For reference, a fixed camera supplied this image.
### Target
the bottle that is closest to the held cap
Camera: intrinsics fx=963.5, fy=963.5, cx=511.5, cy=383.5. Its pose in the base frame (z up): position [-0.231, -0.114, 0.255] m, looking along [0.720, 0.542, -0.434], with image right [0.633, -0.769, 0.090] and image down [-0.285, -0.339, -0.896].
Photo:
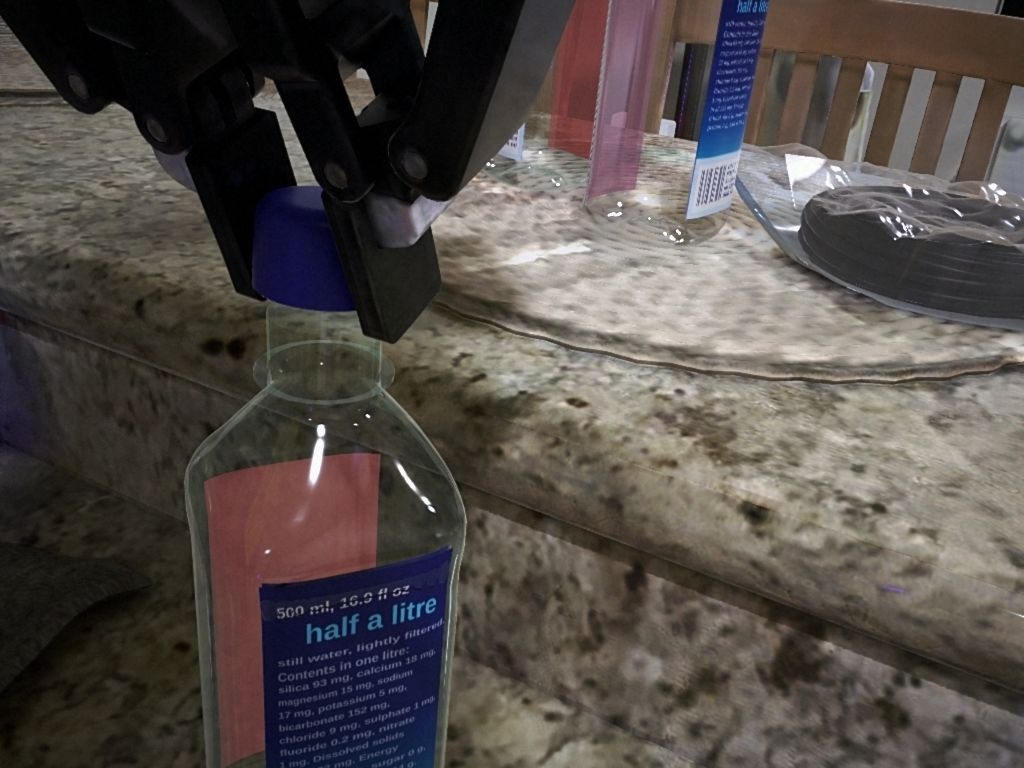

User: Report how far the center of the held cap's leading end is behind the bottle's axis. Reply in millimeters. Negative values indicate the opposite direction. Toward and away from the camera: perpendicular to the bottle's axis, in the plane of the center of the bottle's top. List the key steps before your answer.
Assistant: Bottom at (325, 288), bottle at (325, 311)
Gap along the axis ≈ 5.4 mm
Pushed straight on, it lands at (325, 311)
Its miss has a component of 0.5 px away from the viewer
Scale that way ≈ 1.7 px/mm
Offset = 0.5 / 1.7 = 0.3 mm
Answer: 0.3
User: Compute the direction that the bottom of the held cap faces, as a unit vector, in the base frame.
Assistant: [-0.06, -0.01, -1.00]
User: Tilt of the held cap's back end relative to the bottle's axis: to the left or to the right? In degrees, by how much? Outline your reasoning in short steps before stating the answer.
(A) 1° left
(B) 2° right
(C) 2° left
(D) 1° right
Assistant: Bottom at (325, 288)
10 mm back along its center line: (327, 244)
If it were straight, that would be at (325, 244)
The difference has a component of 1.8 px to the right
At about 4.73 px/mm, that's 1.8 / 4.73 = 0.4 mm
Its back end leans asin(0.4 / 10) = 2° that way, so its bottom points to the left
Answer: B
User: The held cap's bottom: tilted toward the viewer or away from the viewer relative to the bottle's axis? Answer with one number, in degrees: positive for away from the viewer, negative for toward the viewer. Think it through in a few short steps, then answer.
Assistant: Bottom at (325, 288)
10 mm back along its center line: (327, 244)
If it were straight, that would be at (325, 244)
The difference has a component of 0.7 px away from the viewer
At about 1.47 px/mm, that's 0.7 / 1.47 = 0.5 mm
Its back end leans asin(0.5 / 10) = 3° that way, so its bottom points toward the viewer
Answer: -3
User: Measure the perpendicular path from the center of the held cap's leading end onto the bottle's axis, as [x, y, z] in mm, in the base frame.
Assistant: [-0.3, -0.2, 0.0]
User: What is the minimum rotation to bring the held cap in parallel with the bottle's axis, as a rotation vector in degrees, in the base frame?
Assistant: [1, -3, 0]
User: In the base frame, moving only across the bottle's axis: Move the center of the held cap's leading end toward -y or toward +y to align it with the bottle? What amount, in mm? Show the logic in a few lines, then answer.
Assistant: Move to the right ≈ -0.1 mm, along [0.76, -0.65, 0.00]
Move away from the viewer ≈ -0.3 mm, along [0.65, 0.76, 0.00]
y: -0.1 × -0.65 + -0.3 × 0.76 = -0.2 mm
Answer: -y, 0.2 mm
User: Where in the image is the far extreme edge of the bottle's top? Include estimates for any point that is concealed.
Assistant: (325, 291)
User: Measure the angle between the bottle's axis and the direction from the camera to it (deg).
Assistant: 68°
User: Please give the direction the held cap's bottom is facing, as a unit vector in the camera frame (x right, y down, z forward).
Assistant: [-0.12, 0.91, 0.39]
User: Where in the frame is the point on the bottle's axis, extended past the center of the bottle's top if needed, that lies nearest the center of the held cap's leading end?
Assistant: (325, 288)
